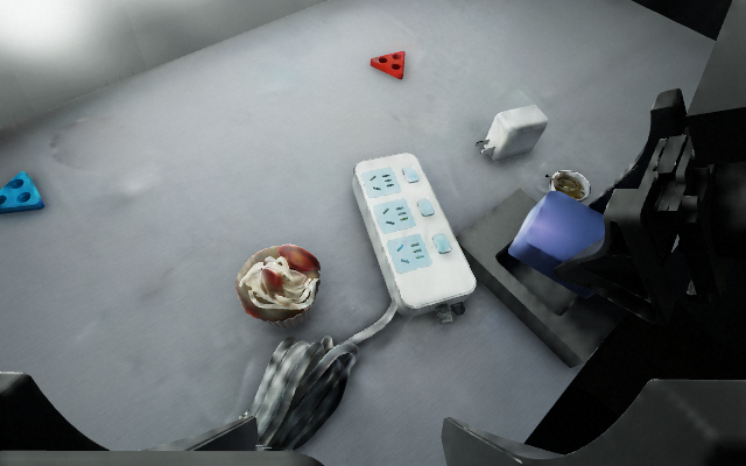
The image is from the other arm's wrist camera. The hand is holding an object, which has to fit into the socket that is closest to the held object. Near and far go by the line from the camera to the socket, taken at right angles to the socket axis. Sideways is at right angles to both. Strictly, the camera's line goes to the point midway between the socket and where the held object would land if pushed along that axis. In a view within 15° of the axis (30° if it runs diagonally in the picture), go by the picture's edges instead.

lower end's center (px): (557, 251)
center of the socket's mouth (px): (544, 267)
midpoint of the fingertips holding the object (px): (568, 245)
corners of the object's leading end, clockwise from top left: (532, 207), (609, 249), (586, 300), (505, 252)
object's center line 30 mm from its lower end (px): (575, 237)
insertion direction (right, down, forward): [-0.05, 0.51, 0.86]
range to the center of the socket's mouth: 38.1 cm
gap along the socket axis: 23.3 mm
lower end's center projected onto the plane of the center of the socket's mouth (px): (545, 263)
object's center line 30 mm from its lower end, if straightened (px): (575, 233)

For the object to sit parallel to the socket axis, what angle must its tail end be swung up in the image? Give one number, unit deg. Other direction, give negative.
+3.6

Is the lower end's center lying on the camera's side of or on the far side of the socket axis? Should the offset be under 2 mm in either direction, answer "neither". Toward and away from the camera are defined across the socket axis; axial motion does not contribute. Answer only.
far side

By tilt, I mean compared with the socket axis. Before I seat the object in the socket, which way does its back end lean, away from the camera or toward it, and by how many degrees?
Toward the camera, by 4.6 degrees.

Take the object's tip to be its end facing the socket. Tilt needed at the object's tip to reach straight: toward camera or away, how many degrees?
Toward, 4.6°

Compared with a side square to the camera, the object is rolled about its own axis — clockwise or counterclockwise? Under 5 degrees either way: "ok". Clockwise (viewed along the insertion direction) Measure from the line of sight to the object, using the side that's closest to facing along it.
counterclockwise

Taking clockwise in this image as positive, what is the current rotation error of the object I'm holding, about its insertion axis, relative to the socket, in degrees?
-16.0°
